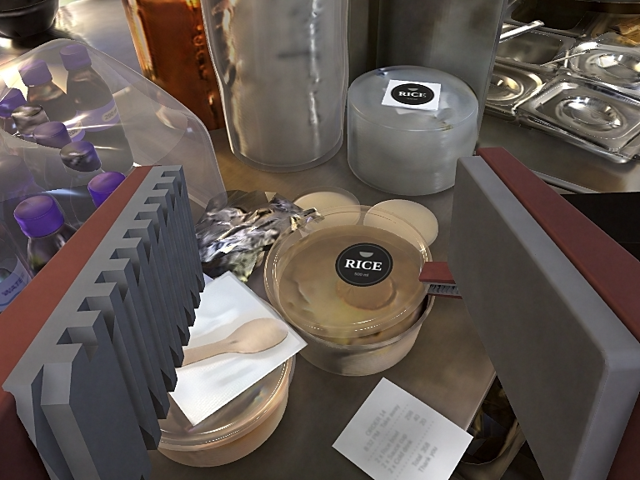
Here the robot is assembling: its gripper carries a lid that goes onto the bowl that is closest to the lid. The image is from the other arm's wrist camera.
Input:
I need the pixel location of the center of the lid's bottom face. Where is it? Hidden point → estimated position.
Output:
(346, 265)
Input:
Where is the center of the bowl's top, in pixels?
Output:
(353, 278)
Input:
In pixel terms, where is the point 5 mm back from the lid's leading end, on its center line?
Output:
(346, 262)
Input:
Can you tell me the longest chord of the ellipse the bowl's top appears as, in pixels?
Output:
163
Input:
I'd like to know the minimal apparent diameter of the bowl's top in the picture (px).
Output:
123
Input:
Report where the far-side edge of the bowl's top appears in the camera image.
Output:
(354, 223)
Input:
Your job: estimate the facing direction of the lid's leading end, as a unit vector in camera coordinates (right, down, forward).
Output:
[0.12, 0.69, 0.72]
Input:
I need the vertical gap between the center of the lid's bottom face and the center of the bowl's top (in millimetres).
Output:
10.5
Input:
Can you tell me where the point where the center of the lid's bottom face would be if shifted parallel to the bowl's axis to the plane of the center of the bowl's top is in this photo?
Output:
(346, 273)
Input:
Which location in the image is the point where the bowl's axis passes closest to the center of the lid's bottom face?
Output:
(353, 271)
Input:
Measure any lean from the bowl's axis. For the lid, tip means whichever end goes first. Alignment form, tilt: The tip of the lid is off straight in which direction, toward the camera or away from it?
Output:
The tip is off straight by 2° away from the camera.
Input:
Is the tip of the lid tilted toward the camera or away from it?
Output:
away
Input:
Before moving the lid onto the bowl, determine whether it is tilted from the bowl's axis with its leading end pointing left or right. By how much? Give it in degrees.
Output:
6° right
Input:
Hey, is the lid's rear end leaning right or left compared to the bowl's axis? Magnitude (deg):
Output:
6° left
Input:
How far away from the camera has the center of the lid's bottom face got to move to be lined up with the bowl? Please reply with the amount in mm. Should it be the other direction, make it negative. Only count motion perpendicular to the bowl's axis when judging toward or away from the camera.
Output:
-6.1
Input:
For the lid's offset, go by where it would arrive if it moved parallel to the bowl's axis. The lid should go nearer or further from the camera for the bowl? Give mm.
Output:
Nearer, 6.1 mm.
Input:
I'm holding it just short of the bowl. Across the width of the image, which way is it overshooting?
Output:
To the left.
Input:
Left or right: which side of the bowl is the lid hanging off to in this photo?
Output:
left
